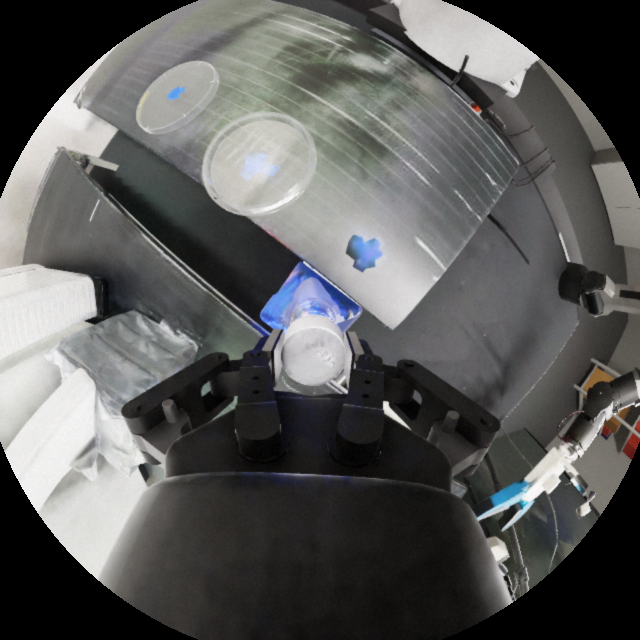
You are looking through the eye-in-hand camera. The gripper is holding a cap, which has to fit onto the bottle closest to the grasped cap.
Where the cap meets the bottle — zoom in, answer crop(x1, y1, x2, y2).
crop(260, 290, 370, 400)
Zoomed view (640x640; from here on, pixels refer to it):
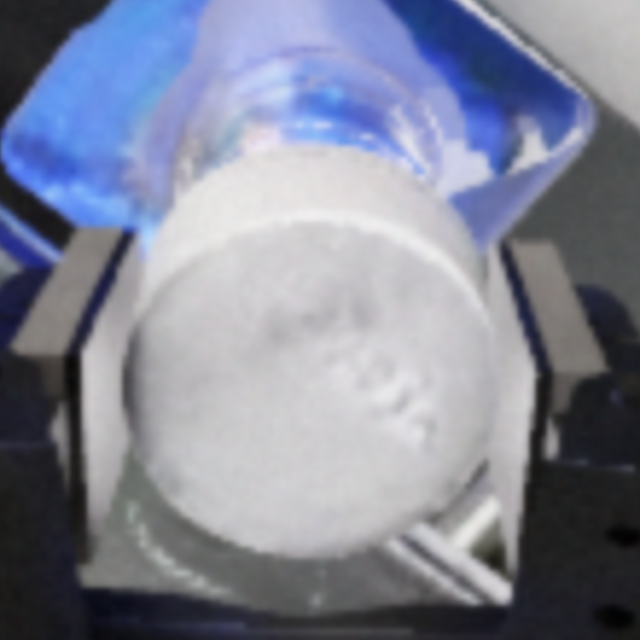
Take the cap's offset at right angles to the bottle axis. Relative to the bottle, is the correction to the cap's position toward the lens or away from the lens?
Toward the lens
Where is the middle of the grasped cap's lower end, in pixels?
(312,309)
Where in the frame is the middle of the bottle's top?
(314,246)
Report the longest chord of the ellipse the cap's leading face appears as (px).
346 px
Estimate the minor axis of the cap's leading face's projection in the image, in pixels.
317 px
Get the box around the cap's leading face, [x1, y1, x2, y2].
[139, 142, 485, 460]
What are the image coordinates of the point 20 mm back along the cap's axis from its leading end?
(312,385)
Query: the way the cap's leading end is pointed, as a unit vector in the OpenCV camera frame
[-0.02, -0.30, 0.95]
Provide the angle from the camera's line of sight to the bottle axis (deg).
20°
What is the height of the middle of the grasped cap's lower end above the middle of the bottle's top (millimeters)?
13.3 mm
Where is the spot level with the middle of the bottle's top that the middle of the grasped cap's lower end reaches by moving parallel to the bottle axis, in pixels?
(313,269)
